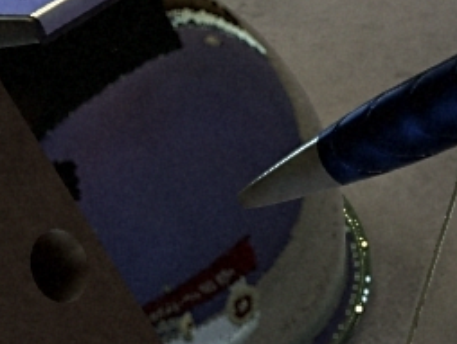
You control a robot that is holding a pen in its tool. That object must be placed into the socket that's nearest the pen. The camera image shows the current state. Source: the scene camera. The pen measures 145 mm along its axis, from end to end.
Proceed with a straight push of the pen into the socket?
Not yet. Swing the pen's tail end 8.9° down in the image and 4.8° toward the camera, pivoting on its leading end. Move the pen 2.7 mm down in the image and 6.1 mm toward the camera. Then guide it straight in.
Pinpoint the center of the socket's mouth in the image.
(60, 266)
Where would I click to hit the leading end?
(244, 199)
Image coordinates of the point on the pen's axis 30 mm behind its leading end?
(433, 112)
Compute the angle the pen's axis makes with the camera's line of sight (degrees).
57.2°
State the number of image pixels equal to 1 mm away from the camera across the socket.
4.5
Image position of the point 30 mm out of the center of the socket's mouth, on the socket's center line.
(204, 229)
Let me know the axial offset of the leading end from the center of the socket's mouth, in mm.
33.1 mm
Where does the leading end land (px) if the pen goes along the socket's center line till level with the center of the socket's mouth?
(82, 243)
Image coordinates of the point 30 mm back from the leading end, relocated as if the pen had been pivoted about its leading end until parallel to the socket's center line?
(434, 149)
